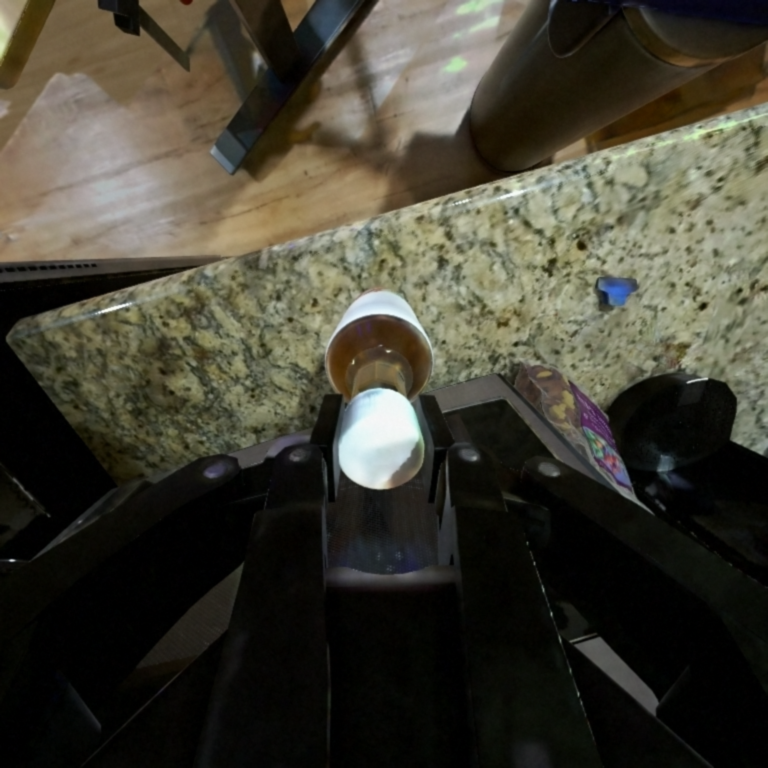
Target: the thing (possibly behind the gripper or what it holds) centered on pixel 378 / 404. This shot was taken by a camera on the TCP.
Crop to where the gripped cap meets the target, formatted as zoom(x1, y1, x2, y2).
zoom(310, 360, 430, 480)
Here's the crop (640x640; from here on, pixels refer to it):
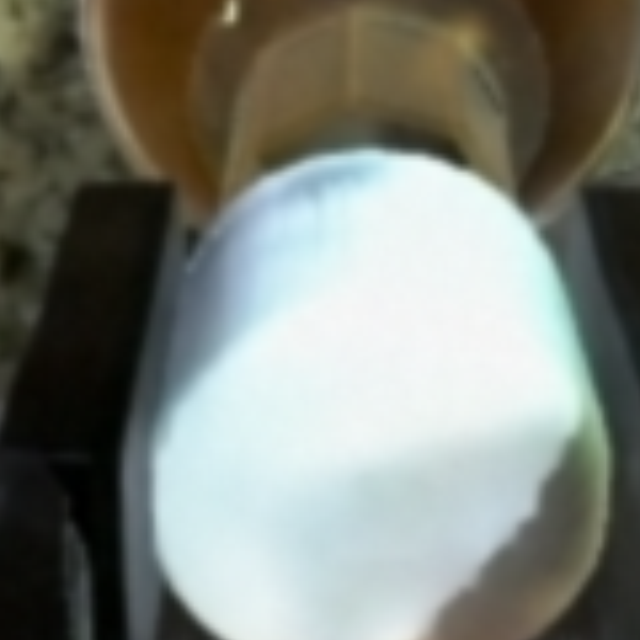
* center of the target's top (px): (366, 235)
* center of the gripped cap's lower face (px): (371, 331)
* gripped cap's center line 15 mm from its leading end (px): (375, 441)
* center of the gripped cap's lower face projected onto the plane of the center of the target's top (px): (370, 270)
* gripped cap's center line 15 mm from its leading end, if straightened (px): (371, 443)
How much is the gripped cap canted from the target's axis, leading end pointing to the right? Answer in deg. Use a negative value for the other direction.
-0.9
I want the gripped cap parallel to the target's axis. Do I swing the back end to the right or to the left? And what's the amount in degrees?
0.9 degrees left
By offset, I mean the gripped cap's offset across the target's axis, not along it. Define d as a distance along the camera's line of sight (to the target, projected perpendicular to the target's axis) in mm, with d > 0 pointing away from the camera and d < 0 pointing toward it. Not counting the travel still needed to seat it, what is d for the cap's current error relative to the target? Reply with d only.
3
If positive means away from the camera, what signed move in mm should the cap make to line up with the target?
-3 mm
